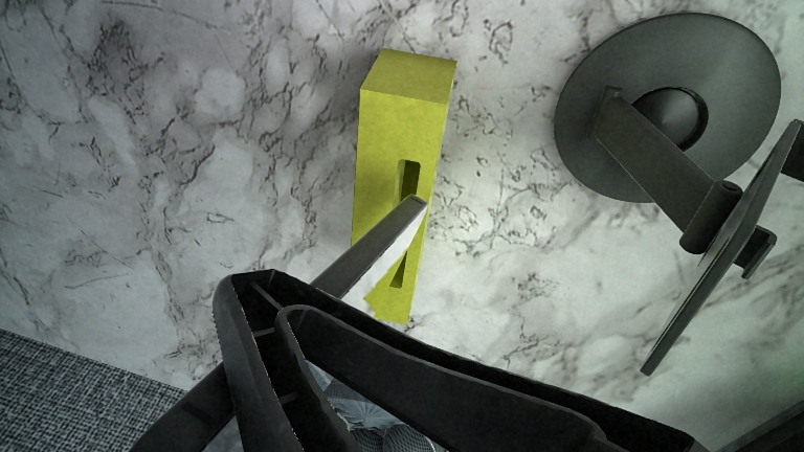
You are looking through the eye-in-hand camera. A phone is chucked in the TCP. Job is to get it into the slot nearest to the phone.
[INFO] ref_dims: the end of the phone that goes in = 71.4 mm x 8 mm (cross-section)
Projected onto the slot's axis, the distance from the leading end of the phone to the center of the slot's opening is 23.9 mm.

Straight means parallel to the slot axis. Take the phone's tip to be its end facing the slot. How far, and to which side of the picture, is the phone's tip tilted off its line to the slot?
12° to the right
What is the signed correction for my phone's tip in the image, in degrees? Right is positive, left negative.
-12°
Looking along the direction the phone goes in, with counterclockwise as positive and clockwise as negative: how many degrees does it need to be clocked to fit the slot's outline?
14°
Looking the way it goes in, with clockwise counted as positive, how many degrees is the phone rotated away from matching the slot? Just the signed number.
+14
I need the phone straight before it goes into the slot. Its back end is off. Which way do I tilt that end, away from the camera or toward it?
Away from the camera.
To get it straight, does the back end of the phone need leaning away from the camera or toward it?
Away from the camera
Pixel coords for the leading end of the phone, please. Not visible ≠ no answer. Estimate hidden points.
(388, 266)
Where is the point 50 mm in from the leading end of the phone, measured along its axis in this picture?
(338, 325)
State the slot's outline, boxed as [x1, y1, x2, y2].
[382, 158, 421, 289]
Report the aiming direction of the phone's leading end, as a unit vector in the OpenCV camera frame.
[0.29, -0.30, 0.91]
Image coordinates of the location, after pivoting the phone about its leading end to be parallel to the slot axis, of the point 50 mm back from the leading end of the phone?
(359, 370)
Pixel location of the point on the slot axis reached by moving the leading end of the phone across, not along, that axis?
(389, 267)
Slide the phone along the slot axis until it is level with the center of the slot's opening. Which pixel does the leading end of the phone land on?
(399, 228)
